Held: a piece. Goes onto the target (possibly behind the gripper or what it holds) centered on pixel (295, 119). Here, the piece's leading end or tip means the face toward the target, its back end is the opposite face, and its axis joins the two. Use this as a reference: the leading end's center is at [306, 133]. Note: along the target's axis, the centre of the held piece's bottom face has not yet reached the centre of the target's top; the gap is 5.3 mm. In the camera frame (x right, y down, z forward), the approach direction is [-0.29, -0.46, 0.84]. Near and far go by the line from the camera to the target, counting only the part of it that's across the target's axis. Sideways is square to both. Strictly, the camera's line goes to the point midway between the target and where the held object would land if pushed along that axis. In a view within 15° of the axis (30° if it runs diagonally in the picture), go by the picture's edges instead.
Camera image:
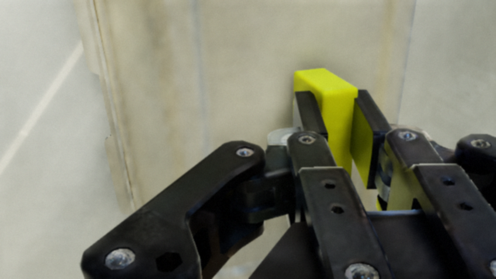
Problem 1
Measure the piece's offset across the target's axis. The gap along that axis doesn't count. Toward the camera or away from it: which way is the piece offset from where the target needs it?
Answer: Away
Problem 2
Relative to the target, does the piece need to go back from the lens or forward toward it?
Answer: Forward toward the lens, 6 mm.
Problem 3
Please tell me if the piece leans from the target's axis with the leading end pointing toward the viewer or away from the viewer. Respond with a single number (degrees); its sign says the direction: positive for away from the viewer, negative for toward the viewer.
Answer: 4
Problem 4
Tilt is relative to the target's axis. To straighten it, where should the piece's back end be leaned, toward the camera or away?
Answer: It should be leaned away from the camera.
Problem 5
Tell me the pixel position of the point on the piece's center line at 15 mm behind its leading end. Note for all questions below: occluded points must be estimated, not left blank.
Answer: [321, 147]
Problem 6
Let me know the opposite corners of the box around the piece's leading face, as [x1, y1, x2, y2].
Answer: [291, 67, 324, 193]
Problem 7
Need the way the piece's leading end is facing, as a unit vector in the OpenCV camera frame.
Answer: [-0.28, -0.40, 0.87]
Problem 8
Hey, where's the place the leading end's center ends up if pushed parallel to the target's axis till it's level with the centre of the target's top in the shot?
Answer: [302, 128]
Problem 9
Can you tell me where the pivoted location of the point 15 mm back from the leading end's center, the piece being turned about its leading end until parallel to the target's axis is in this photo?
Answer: [321, 150]
